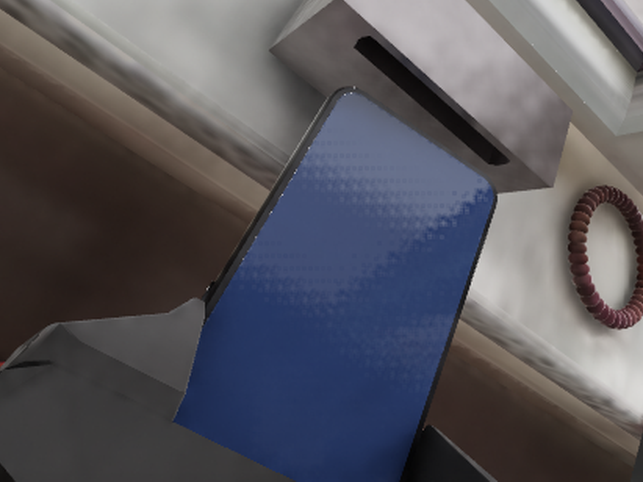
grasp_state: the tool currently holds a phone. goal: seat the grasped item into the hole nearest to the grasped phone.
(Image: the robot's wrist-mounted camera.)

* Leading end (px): [423, 135]
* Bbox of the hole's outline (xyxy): [355, 35, 505, 164]
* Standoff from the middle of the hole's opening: 9 mm
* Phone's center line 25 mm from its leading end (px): [397, 191]
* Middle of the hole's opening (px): [435, 106]
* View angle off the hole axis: 57°
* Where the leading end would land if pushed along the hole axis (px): [431, 115]

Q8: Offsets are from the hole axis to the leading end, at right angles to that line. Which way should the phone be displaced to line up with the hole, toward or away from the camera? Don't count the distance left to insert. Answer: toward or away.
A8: toward

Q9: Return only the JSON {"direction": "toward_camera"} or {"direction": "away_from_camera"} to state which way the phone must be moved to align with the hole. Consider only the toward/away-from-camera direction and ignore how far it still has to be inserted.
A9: {"direction": "toward_camera"}

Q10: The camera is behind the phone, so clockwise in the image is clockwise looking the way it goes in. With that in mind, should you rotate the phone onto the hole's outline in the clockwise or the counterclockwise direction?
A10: Rotate it in the clockwise direction.
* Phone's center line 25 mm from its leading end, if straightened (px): [398, 192]
